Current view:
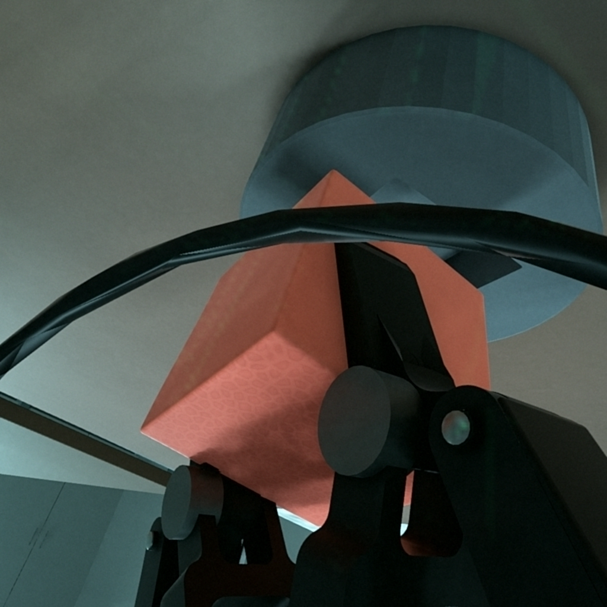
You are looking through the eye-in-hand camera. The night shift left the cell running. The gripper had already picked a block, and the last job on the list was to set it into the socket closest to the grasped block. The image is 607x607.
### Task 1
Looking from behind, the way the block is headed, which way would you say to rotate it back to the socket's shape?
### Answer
Counterclockwise.

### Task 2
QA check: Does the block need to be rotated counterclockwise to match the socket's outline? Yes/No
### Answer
Yes

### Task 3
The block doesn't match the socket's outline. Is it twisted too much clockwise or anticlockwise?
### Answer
clockwise

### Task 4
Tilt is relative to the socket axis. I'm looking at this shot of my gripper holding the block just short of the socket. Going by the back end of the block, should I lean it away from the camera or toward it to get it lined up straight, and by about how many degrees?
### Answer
Away from the camera, 12°

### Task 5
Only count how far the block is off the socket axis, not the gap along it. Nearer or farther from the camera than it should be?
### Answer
nearer

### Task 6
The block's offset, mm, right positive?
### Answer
-19 mm

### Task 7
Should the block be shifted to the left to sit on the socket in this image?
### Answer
No
